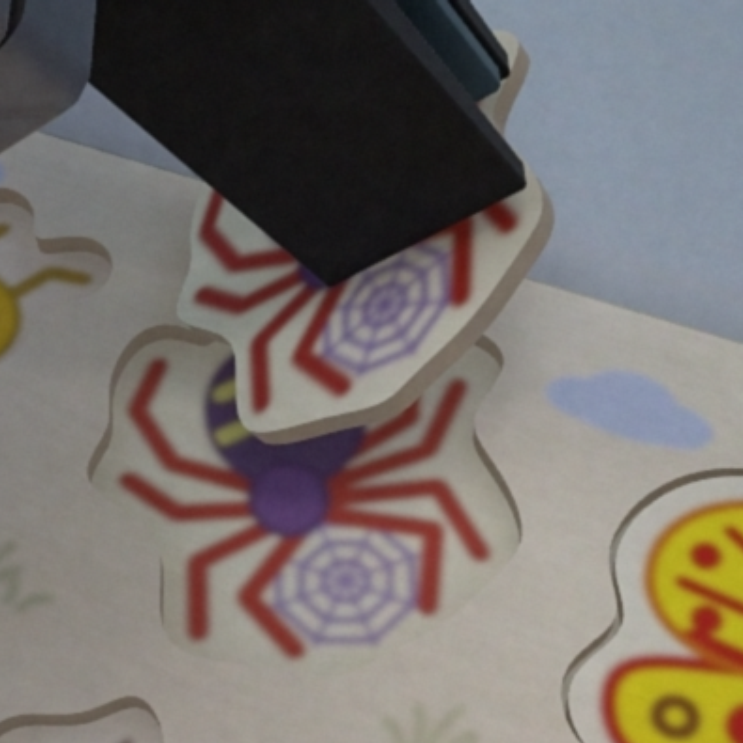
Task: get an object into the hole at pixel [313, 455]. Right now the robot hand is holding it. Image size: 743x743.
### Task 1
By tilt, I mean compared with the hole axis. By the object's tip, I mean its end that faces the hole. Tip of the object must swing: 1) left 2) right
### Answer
1
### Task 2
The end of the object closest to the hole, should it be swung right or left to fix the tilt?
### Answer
It should be swung left.
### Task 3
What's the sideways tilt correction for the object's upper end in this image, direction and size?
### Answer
Right, 32°
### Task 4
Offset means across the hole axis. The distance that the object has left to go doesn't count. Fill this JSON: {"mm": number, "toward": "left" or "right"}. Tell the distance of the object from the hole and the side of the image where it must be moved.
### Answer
{"mm": 8.1, "toward": "left"}
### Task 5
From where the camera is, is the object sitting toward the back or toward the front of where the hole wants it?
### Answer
back
